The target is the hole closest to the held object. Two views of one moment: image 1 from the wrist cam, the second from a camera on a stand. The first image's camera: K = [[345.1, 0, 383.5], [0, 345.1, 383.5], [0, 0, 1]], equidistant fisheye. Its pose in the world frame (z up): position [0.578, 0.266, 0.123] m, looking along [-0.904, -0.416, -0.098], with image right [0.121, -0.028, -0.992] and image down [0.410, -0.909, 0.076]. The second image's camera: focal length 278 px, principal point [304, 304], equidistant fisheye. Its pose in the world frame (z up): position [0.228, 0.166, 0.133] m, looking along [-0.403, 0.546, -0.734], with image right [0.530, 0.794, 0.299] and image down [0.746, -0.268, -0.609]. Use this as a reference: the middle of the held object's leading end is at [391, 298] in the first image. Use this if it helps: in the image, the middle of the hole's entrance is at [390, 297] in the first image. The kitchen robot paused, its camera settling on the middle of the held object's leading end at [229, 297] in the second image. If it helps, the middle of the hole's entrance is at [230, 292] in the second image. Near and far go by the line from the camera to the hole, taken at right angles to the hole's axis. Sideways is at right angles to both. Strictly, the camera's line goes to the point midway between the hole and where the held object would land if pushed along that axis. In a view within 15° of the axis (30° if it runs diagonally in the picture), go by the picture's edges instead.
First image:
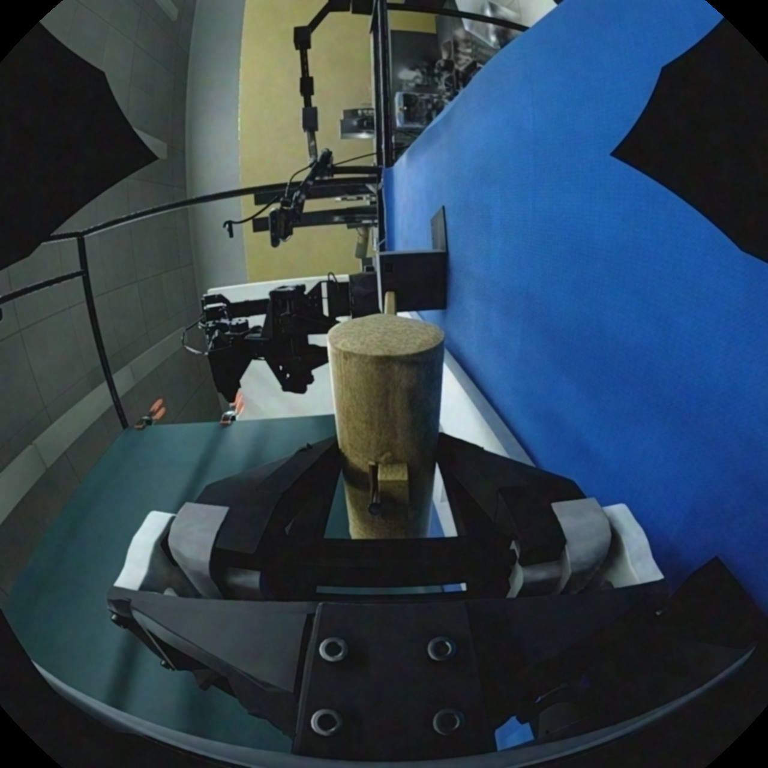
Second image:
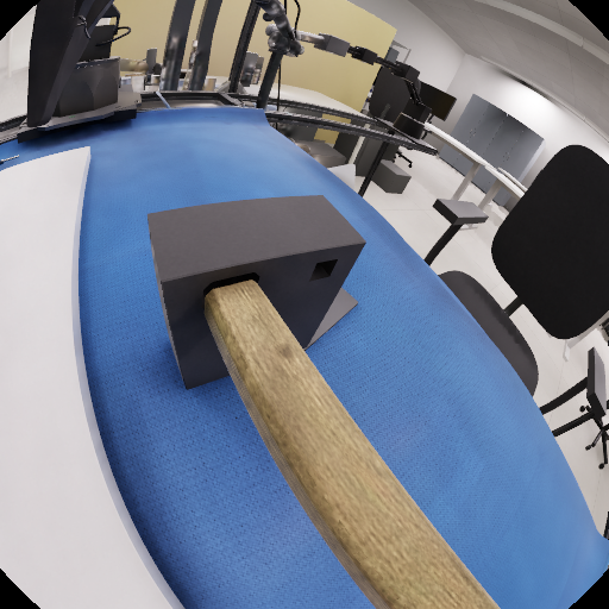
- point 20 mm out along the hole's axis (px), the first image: [393, 301]
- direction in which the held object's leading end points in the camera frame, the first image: [0.02, -0.48, 0.88]
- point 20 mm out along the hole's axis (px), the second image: [256, 347]
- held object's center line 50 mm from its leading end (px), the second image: [320, 450]
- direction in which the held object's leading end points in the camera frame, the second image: [-0.51, -0.67, 0.54]
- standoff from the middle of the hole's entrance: 2 mm
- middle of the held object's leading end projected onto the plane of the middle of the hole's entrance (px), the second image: [227, 292]
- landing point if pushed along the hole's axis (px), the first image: [391, 297]
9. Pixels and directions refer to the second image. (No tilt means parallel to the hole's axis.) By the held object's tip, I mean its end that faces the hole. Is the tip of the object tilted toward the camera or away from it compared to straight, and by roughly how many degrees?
Away from the camera, 8°
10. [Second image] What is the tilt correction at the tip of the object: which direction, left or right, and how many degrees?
Right, 3°
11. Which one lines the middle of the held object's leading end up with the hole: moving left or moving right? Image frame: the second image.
right
